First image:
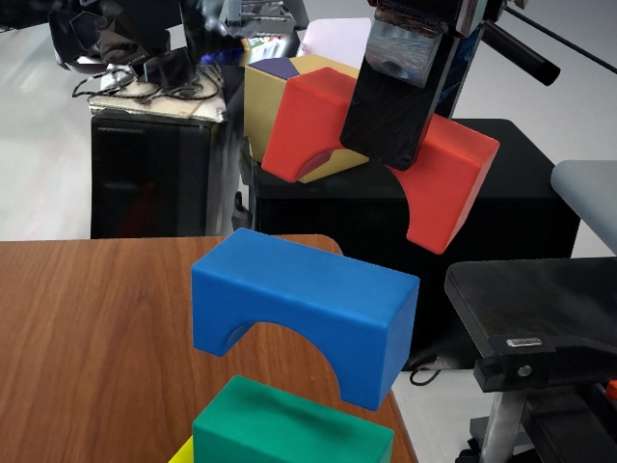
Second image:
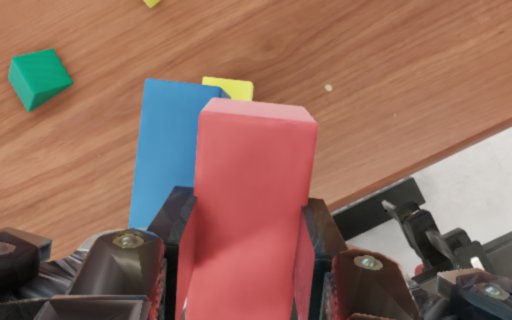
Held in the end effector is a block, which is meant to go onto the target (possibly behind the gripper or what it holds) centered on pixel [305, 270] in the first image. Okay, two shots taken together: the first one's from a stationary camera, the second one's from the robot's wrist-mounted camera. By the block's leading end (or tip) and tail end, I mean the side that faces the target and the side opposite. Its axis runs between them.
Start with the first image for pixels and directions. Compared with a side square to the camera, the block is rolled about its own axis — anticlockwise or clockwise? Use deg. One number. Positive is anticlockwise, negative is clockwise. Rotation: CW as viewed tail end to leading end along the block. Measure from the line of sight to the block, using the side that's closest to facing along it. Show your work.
Across its leading end, its midline runs from [279, 157] to [452, 240]
Square to the camera, that would run from [272, 163] to [455, 232]
So it's rolled about 12° clockwise
Answer: -12
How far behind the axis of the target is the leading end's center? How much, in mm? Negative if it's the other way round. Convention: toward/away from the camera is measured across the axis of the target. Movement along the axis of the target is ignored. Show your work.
The first image: leading end at [363, 197], target at [305, 270]
The second image: leading end at [248, 192], target at [173, 164]
Let g be the gap along the axis, d the offset away from the first image's camera, and s the offset to the right in the first image
s ≈ 15.4 mm
In the first image it looks 23.4 mm out along the axis: 0.86 g + 0.51 d - 0.02 s = 23.4
In the second image it looks -22.6 mm out along the axis: 0.27 g - 0.96 d - 0.08 s = -22.6
Solving: g = 12.3 mm, d = 25.7 mm
Answer: 25.7
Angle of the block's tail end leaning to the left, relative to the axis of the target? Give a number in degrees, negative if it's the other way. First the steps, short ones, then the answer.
Leading end at [363, 197]
10 mm back along its center line: [374, 169]
If it were straight, that would be at [366, 167]
The difference has a component of 8.2 px to the right
At about 3.32 px/mm, that's 8.2 / 3.32 = 2.5 mm
Its tail end leans asin(2.5 / 10) = 14° that way, so its leading end points to the left
Answer: -14
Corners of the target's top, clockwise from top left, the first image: [187, 265], [239, 225], [422, 275], [387, 326]
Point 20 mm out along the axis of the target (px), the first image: [309, 207]
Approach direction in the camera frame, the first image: [-0.05, 0.88, 0.47]
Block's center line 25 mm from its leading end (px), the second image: [247, 224]
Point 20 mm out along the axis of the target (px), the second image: [155, 167]
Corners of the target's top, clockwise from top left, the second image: [143, 76], [222, 85], [202, 251], [125, 240]
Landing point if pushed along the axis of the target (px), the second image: [251, 188]
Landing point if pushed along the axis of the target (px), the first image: [360, 232]
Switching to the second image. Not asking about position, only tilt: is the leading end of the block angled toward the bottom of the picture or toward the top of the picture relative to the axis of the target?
Up
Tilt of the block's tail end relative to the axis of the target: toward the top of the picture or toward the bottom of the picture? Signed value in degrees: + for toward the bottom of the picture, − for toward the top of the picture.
14
